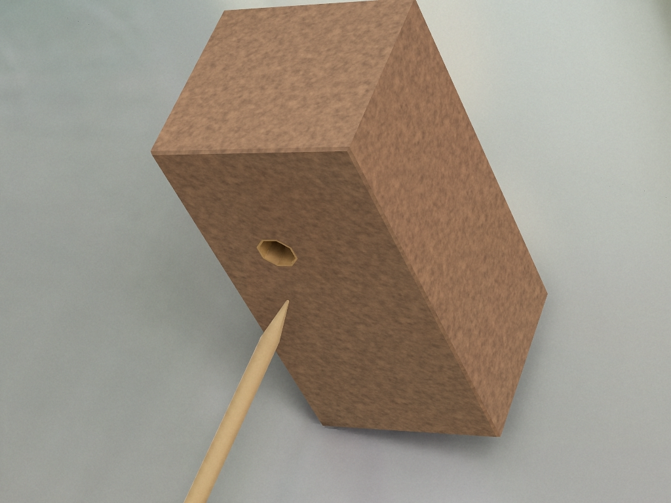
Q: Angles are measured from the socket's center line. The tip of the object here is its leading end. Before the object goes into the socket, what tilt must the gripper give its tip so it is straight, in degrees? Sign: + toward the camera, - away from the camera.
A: +6°
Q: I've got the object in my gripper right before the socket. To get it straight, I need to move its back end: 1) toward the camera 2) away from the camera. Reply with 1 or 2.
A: 2
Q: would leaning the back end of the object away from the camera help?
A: yes
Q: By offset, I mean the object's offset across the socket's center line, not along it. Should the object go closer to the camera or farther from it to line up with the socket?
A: Closer
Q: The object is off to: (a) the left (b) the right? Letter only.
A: b
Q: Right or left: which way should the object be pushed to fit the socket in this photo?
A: It should be pushed to the left.
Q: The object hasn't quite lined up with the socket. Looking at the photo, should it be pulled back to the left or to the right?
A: It should be pulled back to the left.
